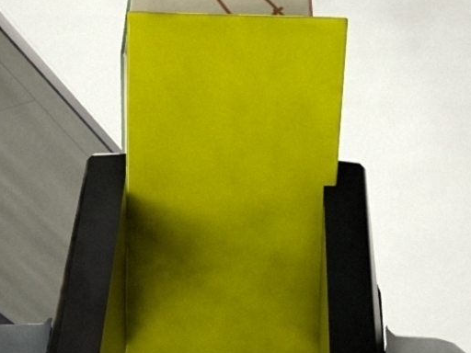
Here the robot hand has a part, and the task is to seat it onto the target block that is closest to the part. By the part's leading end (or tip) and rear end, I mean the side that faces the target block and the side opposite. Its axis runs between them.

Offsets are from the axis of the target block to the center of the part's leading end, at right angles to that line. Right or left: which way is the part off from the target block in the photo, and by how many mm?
Right, 3.3 mm
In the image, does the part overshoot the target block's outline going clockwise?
No.
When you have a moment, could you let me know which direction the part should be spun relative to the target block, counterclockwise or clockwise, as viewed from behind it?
Clockwise
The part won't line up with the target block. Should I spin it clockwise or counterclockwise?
Spin it 3° clockwise.
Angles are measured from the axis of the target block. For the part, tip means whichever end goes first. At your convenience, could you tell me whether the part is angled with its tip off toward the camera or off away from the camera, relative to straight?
Away
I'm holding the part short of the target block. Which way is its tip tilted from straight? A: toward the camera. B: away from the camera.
B
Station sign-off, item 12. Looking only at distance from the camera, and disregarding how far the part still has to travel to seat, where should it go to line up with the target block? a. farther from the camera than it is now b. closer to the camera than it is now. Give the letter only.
a
